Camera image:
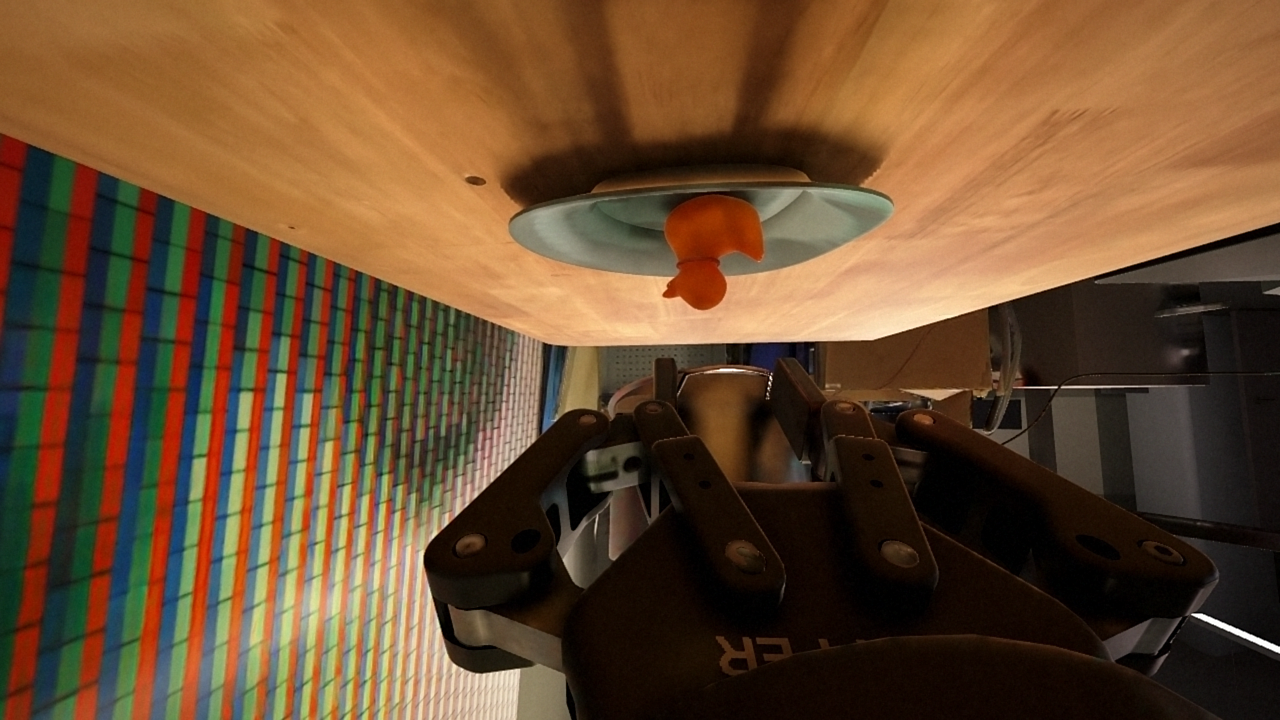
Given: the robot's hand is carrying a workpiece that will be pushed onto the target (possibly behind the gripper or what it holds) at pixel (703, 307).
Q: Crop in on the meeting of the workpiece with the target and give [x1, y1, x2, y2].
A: [570, 260, 870, 560]
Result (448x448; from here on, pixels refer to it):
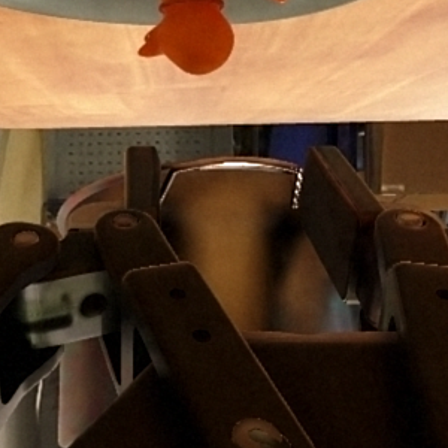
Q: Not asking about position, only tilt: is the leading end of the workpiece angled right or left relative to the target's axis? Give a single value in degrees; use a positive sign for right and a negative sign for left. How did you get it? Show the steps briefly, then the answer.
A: Leading end at [203, 221]
10 mm back along its center line: [205, 250]
If it were straight, that would be at [203, 252]
The difference has a component of 1.3 px right
At about 3.12 px/mm, that's 1.3 / 3.12 = 0.4 mm
Its tail end leans asin(0.4 / 10) = 2° that way, so its leading end points left
Answer: -2
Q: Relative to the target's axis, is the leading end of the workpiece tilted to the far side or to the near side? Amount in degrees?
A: Far side, 22°
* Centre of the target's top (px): [199, 71]
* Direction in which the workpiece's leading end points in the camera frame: [0.00, -0.89, 0.45]
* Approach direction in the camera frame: [-0.01, -1.00, 0.08]
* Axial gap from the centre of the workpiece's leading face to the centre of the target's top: 49.6 mm
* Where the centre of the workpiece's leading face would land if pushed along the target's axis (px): [199, 71]
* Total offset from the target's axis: 1.5 mm
